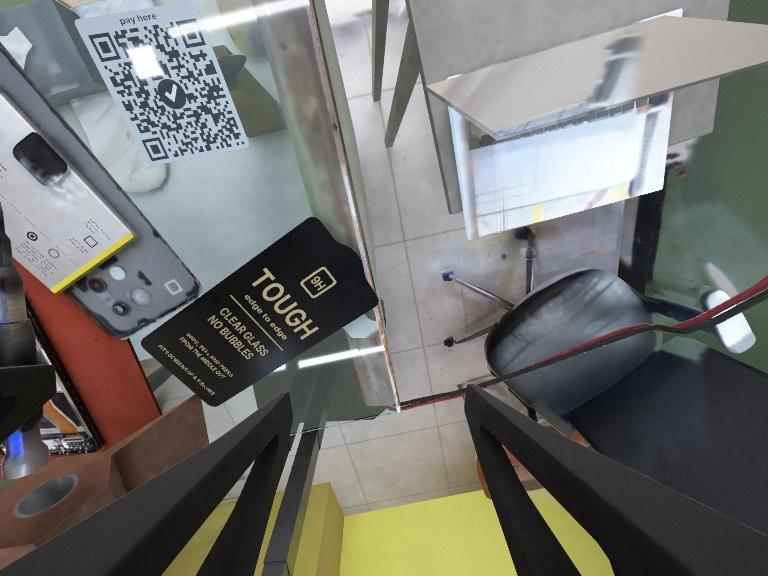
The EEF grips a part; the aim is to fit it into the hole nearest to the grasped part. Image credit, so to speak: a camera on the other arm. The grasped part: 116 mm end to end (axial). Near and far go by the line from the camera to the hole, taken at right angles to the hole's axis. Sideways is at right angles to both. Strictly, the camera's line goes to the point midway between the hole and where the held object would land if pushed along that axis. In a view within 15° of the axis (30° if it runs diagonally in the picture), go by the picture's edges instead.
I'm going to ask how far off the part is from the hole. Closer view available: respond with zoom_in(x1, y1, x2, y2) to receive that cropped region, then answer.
zoom_in(0, 390, 150, 540)
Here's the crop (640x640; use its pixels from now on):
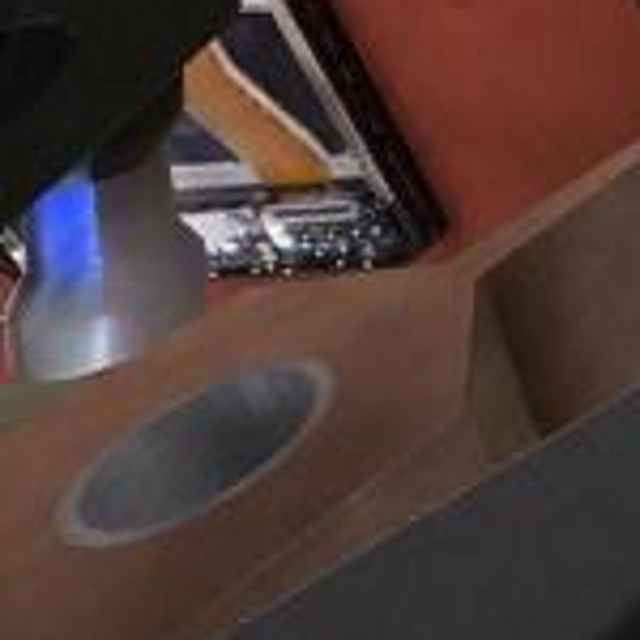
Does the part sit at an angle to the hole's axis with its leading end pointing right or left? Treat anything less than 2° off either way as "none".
left
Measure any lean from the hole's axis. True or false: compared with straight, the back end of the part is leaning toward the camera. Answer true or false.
false
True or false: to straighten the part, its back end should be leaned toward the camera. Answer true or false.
true
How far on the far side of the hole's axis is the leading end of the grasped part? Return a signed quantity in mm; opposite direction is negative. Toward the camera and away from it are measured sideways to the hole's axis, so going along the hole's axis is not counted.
-1.7
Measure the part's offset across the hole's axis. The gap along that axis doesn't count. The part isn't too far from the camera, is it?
No, it isn't.
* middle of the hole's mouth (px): (203, 446)
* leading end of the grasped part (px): (114, 332)
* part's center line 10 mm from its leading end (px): (105, 247)
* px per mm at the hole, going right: 16.9
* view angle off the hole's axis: 49°
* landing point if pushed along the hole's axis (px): (186, 468)
